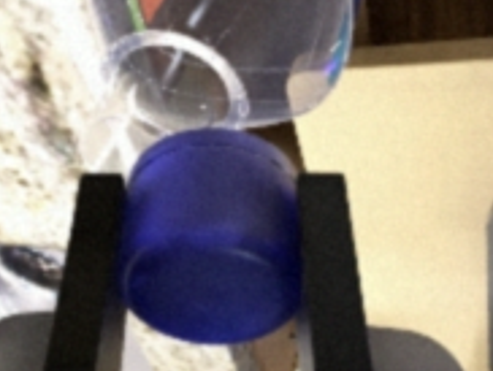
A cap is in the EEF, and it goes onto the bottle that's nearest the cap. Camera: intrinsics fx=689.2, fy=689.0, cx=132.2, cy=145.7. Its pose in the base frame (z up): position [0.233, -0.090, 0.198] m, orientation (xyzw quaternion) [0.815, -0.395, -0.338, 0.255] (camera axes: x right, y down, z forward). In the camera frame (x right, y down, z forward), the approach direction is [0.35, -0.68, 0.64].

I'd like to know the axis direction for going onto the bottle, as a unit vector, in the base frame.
[0.00, 0.00, -1.00]

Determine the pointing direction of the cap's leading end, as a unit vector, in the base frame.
[-0.19, 0.18, -0.97]

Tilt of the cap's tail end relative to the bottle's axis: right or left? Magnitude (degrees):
13° right

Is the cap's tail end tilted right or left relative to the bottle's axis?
right

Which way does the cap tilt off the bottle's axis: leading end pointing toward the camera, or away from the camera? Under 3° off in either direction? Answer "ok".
away

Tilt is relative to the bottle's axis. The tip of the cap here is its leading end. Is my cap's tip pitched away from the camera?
Yes.

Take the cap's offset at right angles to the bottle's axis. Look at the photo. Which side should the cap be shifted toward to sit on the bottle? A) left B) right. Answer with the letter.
A

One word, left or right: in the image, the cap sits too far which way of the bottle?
right

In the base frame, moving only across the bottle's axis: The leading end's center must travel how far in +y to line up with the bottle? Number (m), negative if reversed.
+0.0125

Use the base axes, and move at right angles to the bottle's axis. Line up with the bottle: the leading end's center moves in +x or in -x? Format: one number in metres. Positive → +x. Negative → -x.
-0.0102

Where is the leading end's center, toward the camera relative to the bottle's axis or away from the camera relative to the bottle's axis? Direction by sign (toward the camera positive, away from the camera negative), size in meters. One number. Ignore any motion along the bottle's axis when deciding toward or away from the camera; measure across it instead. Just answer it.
+0.0062
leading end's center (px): (212, 191)
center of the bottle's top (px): (138, 160)
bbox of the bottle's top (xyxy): [78, 110, 201, 205]
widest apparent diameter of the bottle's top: 131 px
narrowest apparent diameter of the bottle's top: 82 px
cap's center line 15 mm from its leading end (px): (211, 257)
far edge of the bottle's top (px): (125, 196)
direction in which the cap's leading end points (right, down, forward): [0.10, -0.67, 0.73]
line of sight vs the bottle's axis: 51°
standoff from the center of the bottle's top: 0.0048 m
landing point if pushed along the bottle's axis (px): (220, 172)
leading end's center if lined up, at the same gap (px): (129, 178)
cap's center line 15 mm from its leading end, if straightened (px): (187, 257)
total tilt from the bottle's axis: 15°
